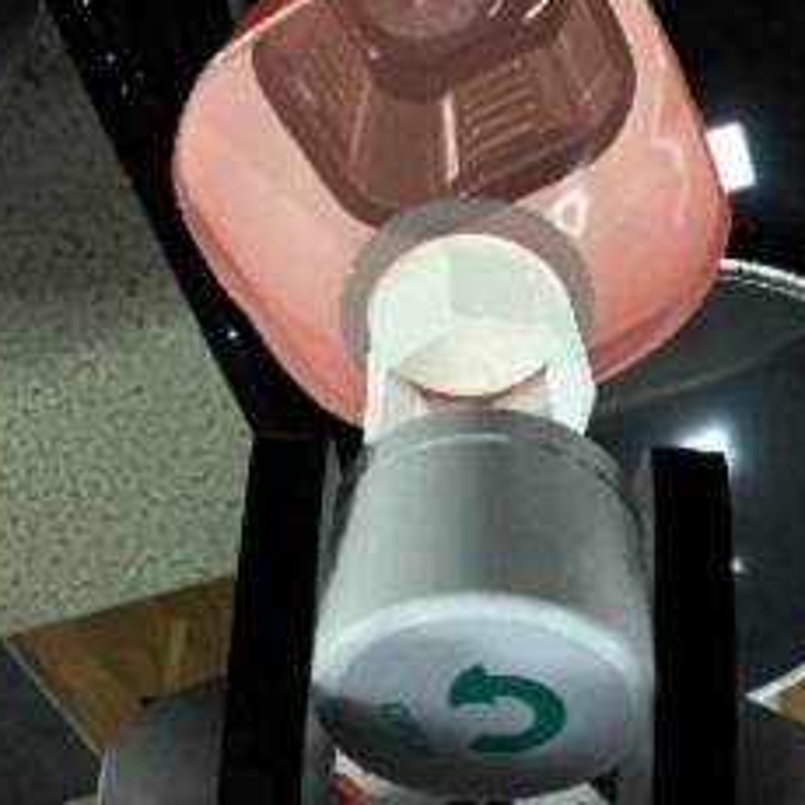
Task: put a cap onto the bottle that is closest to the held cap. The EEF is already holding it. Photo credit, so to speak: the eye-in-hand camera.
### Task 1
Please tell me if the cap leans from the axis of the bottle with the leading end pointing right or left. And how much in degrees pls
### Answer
Right, 5 deg
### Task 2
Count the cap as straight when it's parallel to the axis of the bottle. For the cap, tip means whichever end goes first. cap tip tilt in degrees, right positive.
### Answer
5
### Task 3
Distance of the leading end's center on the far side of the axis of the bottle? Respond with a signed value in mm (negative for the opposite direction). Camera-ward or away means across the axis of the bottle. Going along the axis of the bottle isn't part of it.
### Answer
4.0
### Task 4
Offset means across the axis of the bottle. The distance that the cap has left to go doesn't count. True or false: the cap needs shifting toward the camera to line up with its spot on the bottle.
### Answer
True
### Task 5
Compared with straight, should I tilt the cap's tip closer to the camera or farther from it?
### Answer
Farther from the camera.
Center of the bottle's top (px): (480, 417)
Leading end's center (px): (486, 531)
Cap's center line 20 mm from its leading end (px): (483, 689)
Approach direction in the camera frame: [-0.08, -0.65, 0.75]
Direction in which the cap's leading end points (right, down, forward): [0.00, -0.71, 0.71]
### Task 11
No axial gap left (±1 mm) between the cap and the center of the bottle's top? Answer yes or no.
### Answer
No
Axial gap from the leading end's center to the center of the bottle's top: 14.9 mm
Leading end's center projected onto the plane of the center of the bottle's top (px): (479, 447)
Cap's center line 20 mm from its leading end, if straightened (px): (500, 678)
